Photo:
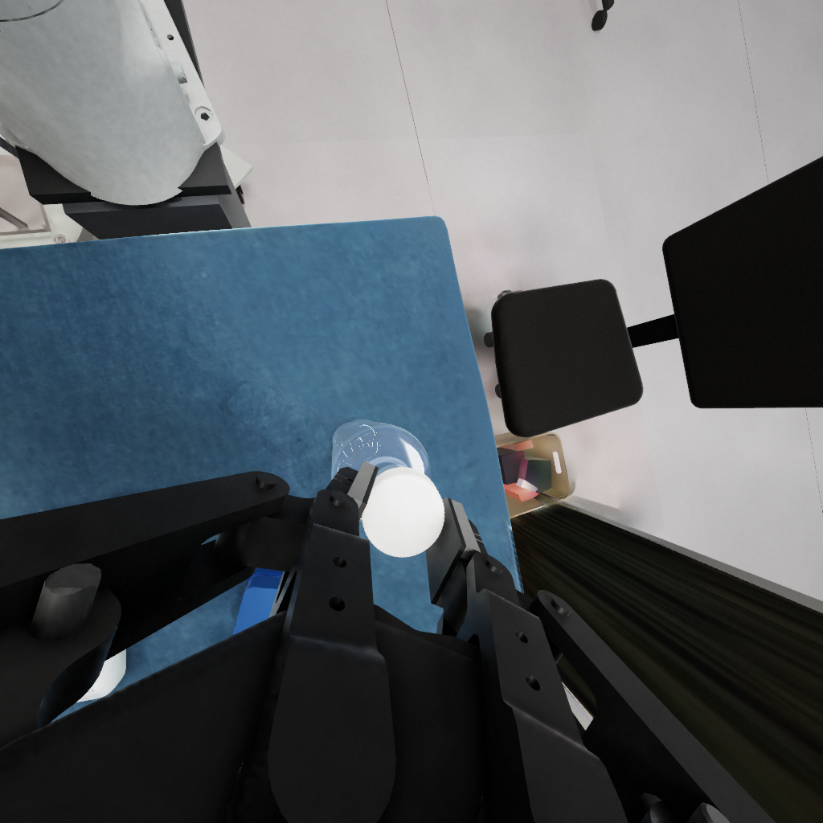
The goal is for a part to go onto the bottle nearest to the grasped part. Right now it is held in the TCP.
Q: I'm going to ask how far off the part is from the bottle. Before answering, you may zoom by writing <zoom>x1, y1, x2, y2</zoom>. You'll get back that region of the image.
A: <zoom>330, 420, 490, 580</zoom>
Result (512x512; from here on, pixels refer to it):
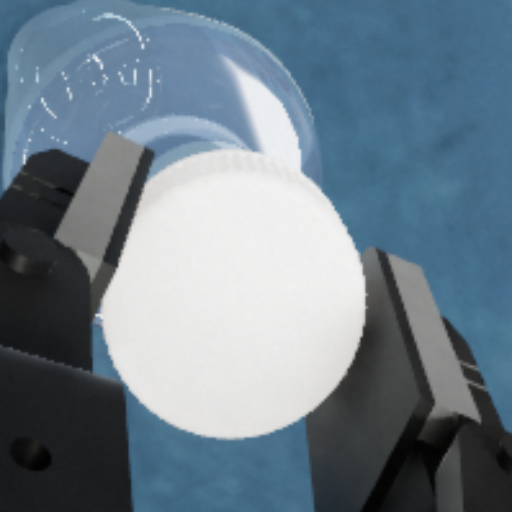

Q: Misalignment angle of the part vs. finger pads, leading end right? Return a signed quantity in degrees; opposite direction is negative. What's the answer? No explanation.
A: 0.8

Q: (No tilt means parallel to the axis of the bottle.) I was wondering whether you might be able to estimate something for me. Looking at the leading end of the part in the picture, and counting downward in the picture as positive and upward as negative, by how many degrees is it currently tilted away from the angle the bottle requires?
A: +2.6°

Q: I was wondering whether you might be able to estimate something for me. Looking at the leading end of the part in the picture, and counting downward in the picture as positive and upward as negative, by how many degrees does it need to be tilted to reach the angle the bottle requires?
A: -2.6°

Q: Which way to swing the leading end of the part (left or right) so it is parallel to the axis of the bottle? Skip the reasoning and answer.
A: Left

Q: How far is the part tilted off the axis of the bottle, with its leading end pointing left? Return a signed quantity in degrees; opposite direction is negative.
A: -9.8
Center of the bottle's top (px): (178, 212)
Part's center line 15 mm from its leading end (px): (235, 306)
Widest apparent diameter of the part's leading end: 250 px
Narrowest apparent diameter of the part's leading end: 242 px
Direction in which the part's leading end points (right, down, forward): [-0.08, 0.05, 1.00]
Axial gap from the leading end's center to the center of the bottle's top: 35.4 mm
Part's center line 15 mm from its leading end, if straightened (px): (257, 310)
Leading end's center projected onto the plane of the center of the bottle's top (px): (181, 210)
